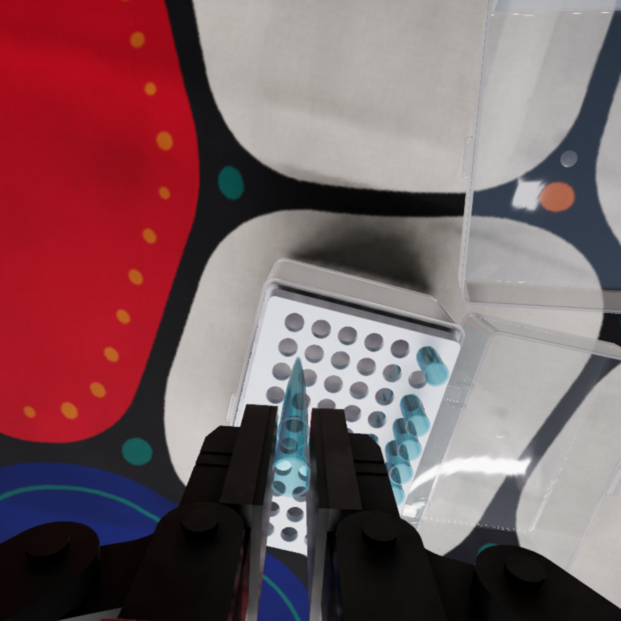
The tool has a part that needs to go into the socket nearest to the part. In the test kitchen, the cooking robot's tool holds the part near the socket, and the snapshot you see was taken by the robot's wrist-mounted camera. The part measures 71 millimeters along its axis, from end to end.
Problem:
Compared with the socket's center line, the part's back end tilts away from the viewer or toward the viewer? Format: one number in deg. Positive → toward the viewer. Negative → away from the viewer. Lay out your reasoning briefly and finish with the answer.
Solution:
If it were straight, the part would be seen about 22° from end-on
It's seen about 20° from end-on
Its back end leans 22 - 20 = 2° toward the viewer, so its leading end points away from the viewer
Answer: 2
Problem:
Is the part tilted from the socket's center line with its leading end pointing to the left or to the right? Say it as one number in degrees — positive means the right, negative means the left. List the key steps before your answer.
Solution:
Leading end at (298, 358)
50 mm back along its center line: (293, 429)
If it were straight, that would be at (289, 436)
The difference has a component of 2.7 px to the right
At about 4.19 px/mm, that's 2.7 / 4.19 = 0.6 mm
Its back end leans asin(0.6 / 50) = 1° that way, so its leading end points to the left
Answer: -1
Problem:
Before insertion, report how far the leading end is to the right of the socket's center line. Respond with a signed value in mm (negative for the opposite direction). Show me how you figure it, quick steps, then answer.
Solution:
Leading end at (298, 358), socket at (294, 322)
Gap along the axis ≈ 33.0 mm
Pushed straight in, it lands at (301, 326)
Its miss has a component of 7.5 px to the right
Scale that way ≈ 2.6 px/mm
Offset = 7.5 / 2.6 = 2.9 mm
Answer: 2.9
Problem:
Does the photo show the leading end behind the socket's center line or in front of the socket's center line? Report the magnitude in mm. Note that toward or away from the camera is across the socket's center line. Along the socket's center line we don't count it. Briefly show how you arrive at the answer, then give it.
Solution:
Leading end at (298, 358), socket at (294, 322)
Gap along the axis ≈ 33.0 mm
Pushed straight in, it lands at (301, 326)
Its miss has a component of 3.4 px away from the viewer
Scale that way ≈ 2.47 px/mm
Offset = 3.4 / 2.47 = 1.4 mm
Answer: behind, 1.4 mm
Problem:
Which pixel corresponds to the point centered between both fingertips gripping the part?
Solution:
(291, 463)
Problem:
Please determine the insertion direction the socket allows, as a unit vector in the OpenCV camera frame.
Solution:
[0.02, -0.29, 0.96]
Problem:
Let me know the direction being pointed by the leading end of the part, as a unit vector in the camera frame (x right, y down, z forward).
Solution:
[0.00, -0.25, 0.97]
